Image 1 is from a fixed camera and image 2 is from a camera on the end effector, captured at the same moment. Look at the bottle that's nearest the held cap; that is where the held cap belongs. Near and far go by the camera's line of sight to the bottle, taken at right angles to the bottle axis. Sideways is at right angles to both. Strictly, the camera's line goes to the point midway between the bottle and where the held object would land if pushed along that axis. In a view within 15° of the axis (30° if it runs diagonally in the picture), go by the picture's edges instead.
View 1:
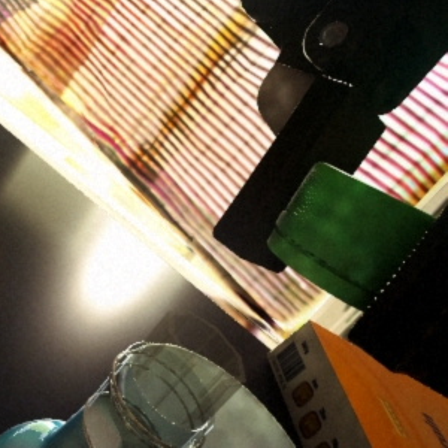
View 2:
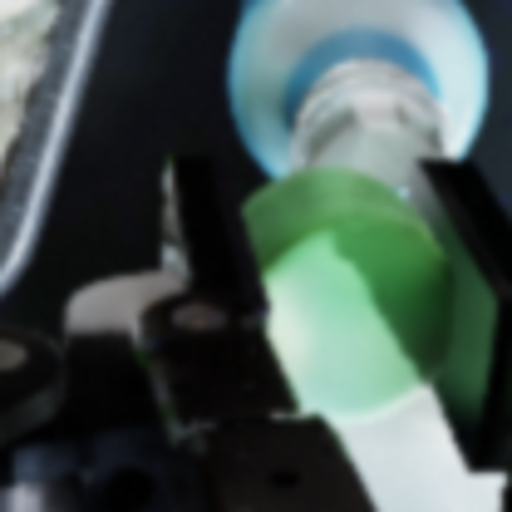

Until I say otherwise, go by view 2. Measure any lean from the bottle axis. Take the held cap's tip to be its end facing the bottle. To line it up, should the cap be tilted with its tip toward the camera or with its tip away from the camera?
Tilt it 2° with its tip away from the camera.

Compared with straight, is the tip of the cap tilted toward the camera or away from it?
The tip is tilted 2° toward the camera.

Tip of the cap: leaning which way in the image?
Left
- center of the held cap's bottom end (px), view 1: (328, 278)
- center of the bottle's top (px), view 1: (206, 344)
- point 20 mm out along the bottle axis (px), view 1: (264, 279)
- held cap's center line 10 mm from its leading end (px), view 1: (359, 233)
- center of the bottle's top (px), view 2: (379, 190)
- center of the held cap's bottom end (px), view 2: (321, 264)
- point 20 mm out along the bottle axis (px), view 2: (387, 237)
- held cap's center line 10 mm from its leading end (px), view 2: (337, 296)
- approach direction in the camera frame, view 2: [0.14, -0.26, 0.96]
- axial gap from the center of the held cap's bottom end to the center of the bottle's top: 29.0 mm
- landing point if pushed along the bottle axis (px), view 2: (318, 193)
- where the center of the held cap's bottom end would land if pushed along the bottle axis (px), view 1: (233, 378)

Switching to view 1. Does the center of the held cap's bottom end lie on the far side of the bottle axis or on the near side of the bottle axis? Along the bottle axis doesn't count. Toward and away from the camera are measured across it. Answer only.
near side

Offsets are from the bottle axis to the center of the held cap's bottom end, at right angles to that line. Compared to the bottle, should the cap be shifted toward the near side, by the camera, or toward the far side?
Toward the far side, 2.3 mm.
